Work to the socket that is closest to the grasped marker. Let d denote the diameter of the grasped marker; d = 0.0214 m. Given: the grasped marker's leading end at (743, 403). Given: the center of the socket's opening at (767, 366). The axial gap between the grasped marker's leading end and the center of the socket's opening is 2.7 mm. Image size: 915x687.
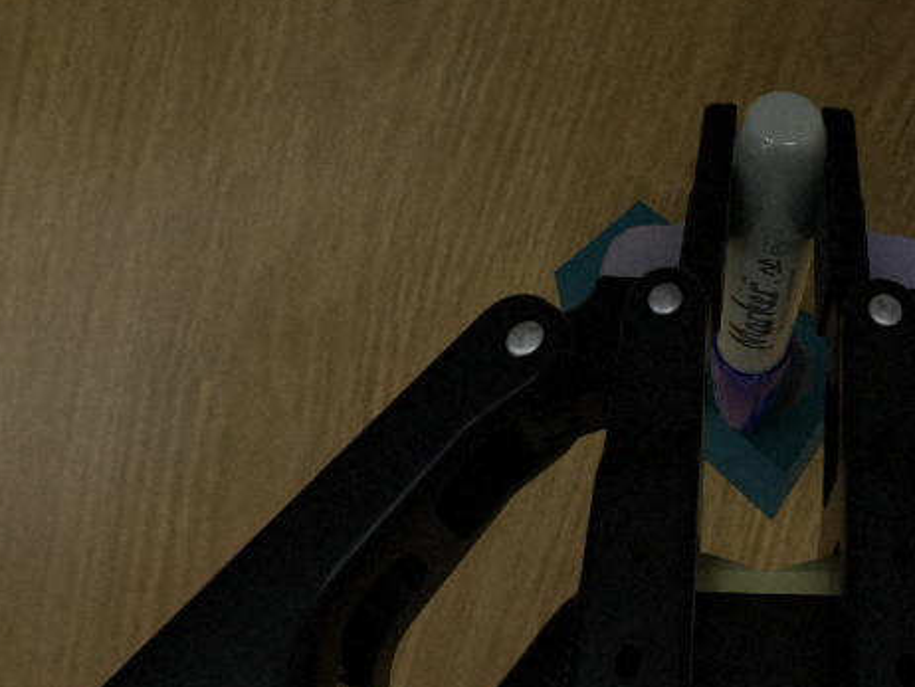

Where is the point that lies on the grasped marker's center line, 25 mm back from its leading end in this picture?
(748, 368)
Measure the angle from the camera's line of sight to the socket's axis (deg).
25
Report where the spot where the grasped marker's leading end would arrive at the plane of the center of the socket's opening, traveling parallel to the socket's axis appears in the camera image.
(742, 407)
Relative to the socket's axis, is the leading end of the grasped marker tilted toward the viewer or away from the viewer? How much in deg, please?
2° away
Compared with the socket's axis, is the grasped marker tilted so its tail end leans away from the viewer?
No
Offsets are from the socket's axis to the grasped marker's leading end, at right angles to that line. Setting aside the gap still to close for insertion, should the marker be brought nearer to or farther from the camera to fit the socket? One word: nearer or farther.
farther
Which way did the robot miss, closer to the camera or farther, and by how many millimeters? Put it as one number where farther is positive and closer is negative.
-13.5 mm
